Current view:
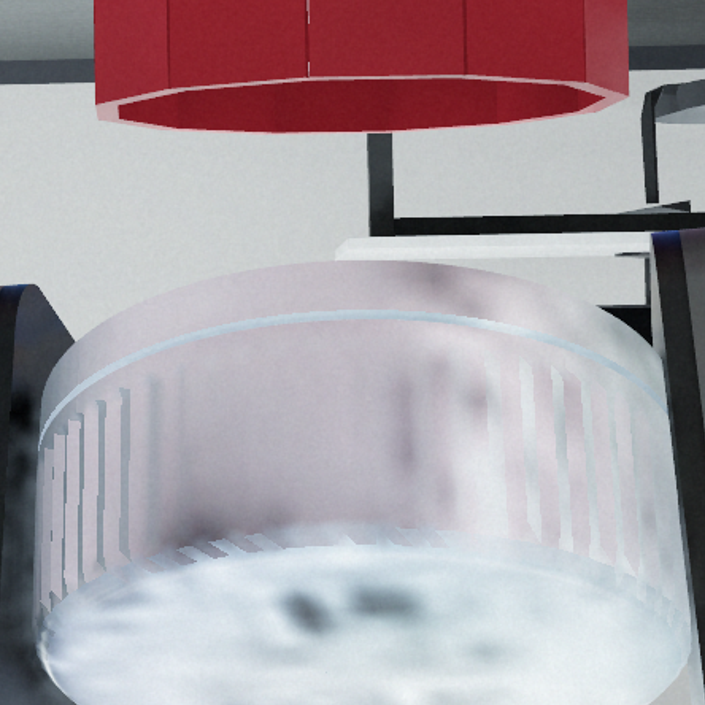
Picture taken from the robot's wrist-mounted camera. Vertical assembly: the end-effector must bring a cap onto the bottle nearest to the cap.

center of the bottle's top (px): [355, 108]
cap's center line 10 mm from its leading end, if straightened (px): [356, 579]
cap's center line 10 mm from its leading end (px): [357, 568]

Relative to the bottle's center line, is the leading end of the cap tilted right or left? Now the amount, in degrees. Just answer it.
0°
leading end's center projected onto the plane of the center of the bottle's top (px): [347, 108]

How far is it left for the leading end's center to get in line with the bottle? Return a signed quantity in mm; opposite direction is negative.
-0.5

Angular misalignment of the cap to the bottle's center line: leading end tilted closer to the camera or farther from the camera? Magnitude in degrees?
29° farther

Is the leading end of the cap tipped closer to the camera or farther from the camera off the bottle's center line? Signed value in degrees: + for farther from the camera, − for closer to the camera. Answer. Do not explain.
29
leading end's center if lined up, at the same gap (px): [361, 422]
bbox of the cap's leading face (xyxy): [41, 260, 674, 546]
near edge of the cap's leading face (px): [348, 260]
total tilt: 29°
